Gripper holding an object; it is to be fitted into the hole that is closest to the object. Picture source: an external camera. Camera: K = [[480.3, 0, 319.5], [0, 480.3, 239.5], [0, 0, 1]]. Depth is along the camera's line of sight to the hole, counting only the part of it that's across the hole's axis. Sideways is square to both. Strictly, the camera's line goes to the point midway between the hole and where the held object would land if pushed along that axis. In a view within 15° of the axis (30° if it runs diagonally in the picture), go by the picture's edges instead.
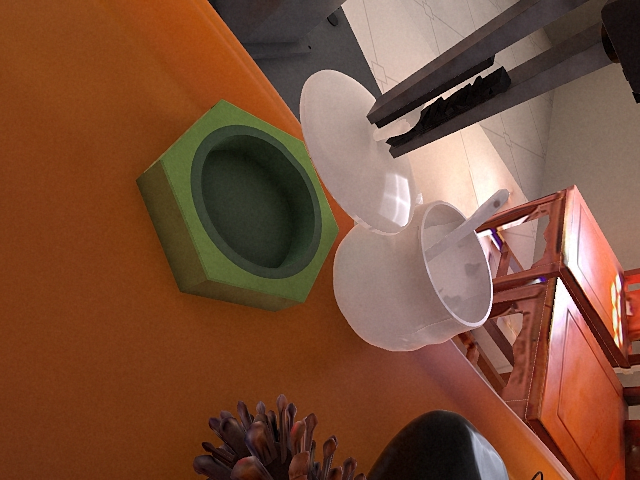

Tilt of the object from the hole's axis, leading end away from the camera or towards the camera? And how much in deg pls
5° towards
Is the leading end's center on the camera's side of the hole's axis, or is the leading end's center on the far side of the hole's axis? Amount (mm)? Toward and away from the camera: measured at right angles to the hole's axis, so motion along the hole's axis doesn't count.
7.9 mm to the camera's side
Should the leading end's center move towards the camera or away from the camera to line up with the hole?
away
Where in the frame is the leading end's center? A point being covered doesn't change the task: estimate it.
(360, 153)
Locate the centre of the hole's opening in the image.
(263, 199)
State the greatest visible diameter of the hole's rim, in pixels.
143
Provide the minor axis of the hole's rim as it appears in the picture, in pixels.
101
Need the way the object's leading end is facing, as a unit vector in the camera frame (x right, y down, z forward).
[-0.74, 0.33, 0.59]
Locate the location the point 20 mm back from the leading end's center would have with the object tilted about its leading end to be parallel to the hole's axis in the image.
(397, 132)
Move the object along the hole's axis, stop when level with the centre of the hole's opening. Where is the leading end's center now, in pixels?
(257, 210)
